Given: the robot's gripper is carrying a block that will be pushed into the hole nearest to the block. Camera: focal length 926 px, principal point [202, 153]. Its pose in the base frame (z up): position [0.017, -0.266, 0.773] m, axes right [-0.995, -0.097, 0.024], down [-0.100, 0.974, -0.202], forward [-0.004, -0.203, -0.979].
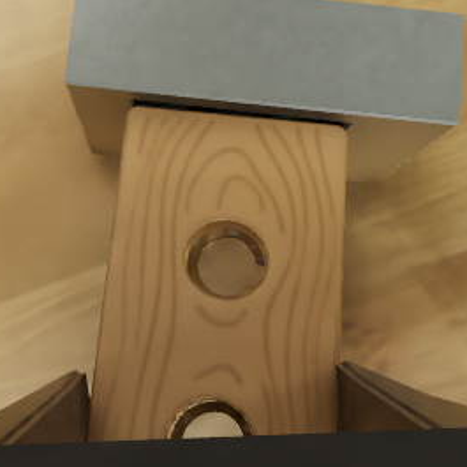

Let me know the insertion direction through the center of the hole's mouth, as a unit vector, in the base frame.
[0.00, -1.00, 0.00]

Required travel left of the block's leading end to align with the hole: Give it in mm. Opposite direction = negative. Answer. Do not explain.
-0.6

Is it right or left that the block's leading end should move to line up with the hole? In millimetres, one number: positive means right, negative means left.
0.6

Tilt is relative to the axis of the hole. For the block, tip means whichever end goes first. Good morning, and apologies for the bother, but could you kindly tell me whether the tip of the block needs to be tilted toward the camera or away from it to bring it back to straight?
Toward

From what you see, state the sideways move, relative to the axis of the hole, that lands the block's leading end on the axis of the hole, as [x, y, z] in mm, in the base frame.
[-0.7, 0.0, -2.3]

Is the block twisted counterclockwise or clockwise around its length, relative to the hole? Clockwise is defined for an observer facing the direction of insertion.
counterclockwise

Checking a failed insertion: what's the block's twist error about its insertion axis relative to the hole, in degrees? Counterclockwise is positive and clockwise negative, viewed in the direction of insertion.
4°

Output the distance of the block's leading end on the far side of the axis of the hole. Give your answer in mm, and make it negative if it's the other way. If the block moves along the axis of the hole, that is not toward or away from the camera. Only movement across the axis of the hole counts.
-2.3

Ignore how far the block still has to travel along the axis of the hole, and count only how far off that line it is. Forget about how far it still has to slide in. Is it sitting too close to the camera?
Yes

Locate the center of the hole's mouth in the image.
[239, 118]

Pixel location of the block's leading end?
[236, 119]

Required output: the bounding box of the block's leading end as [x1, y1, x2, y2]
[131, 101, 342, 136]

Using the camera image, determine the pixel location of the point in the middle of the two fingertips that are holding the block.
[204, 387]

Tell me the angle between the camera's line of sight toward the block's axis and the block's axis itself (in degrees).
69

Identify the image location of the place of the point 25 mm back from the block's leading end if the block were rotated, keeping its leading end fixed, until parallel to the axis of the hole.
[224, 253]

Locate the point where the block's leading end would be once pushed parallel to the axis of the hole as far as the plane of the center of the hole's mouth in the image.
[236, 114]

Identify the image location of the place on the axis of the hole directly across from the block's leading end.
[239, 122]
